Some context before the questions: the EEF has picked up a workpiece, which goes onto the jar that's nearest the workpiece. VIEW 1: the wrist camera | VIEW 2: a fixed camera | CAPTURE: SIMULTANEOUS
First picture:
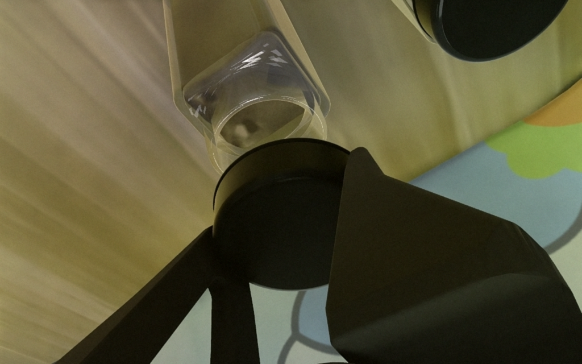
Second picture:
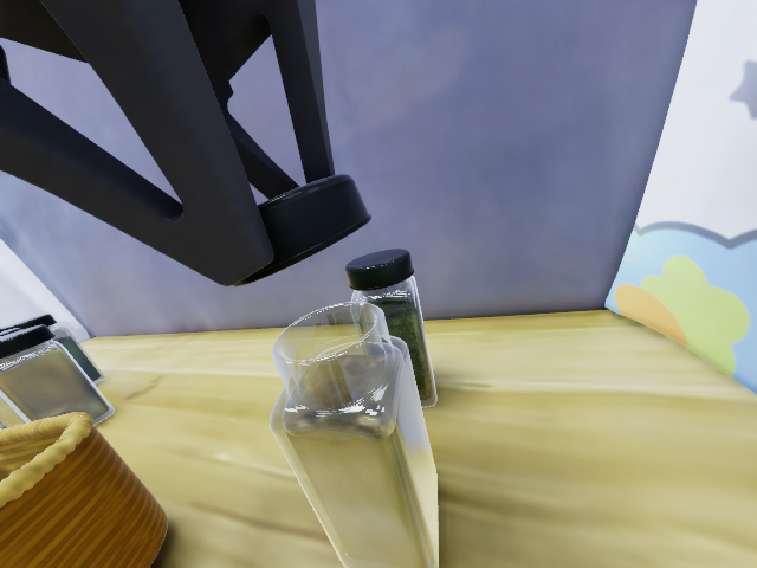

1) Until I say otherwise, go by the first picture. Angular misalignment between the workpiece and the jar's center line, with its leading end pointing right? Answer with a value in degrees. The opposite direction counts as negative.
+8
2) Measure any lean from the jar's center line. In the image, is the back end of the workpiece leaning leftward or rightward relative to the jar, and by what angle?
Leftward, 8°
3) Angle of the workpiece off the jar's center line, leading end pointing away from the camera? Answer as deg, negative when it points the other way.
+7
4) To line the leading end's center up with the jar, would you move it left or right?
Left
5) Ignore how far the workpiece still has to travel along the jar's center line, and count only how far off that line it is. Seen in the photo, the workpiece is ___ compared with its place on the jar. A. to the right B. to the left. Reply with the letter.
A
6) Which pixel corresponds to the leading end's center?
(294, 204)
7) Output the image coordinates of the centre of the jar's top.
(269, 145)
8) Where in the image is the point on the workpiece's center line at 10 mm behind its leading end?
(297, 230)
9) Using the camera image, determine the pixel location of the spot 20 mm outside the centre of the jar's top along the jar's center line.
(283, 190)
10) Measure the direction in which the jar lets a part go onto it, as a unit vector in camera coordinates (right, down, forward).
[-0.23, -0.69, 0.69]
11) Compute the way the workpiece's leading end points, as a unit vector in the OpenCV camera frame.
[-0.07, -0.63, 0.77]
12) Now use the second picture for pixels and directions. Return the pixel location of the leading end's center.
(306, 248)
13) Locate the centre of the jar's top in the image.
(328, 326)
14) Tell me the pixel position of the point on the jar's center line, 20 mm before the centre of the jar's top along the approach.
(308, 269)
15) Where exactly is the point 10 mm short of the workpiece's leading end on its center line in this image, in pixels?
(289, 217)
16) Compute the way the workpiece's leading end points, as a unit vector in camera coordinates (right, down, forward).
[0.40, 0.85, 0.35]
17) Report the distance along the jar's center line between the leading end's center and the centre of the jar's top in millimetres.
26.0 mm
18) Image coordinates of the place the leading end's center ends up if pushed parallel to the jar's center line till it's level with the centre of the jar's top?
(332, 323)
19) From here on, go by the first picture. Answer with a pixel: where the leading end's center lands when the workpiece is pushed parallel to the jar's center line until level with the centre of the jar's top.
(274, 143)
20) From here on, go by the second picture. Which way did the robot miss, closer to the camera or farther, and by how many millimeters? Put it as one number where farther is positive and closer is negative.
+1.2 mm
